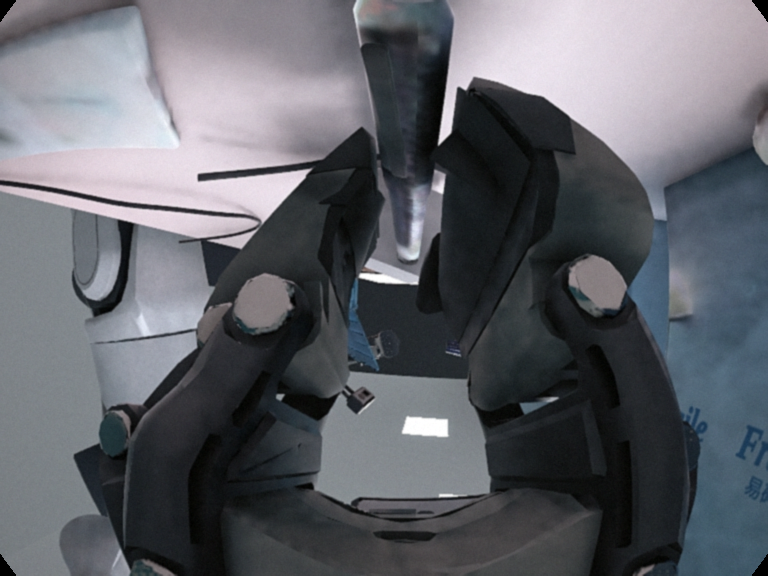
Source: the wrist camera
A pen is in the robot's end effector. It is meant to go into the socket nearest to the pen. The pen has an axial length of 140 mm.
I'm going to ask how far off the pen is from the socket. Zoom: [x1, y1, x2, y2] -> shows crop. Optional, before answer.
[380, 200, 480, 300]
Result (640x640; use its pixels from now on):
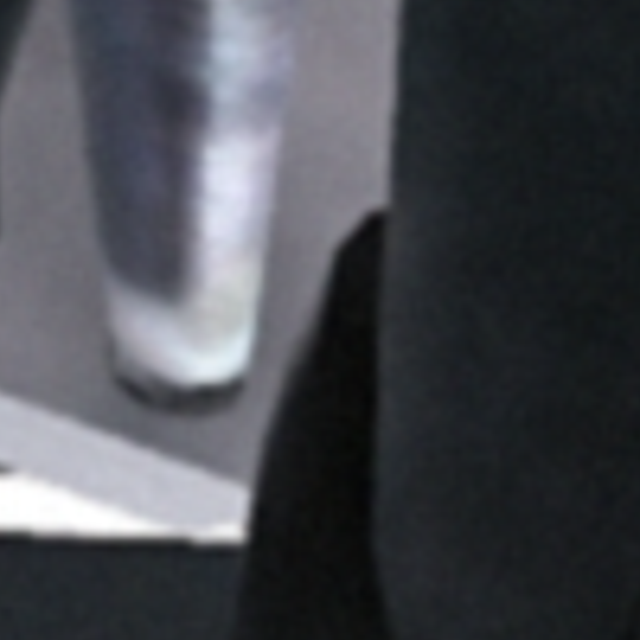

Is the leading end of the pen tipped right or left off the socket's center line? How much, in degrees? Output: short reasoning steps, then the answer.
Leading end at (179, 367)
50 mm back along its center line: (176, 174)
If it were straight, that would be at (363, 271)
The difference has a component of 179.2 px left
At about 17.23 px/mm, that's 179.2 / 17.23 = 10.4 mm
Its back end leans asin(10.4 / 50) = 12° that way, so its leading end points right
Final answer: Right, 12°

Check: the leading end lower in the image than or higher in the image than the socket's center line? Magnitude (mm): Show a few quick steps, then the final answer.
Leading end at (179, 367), socket at (174, 369)
Gap along the axis ≈ 2.2 mm
Pushed straight in, it lands at (174, 370)
Its miss has a component of 1.0 px down in the image
Scale that way ≈ 12.28 px/mm
Offset = 1.0 / 12.28 = 0.1 mm
Final answer: Lower, 0.1 mm

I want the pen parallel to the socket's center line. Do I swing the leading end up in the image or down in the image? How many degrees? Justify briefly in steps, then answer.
Leading end at (179, 367)
50 mm back along its center line: (176, 174)
If it were straight, that would be at (363, 271)
The difference has a component of 95.0 px up in the image
At about 17.45 px/mm, that's 95.0 / 17.45 = 5.4 mm
Its back end leans asin(5.4 / 50) = 6° that way, so its leading end points down in the image
Final answer: Up, 6°
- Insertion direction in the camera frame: [-0.13, 0.02, 0.99]
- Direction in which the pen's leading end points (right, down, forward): [0.08, 0.12, 0.99]
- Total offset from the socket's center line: 0.1 mm
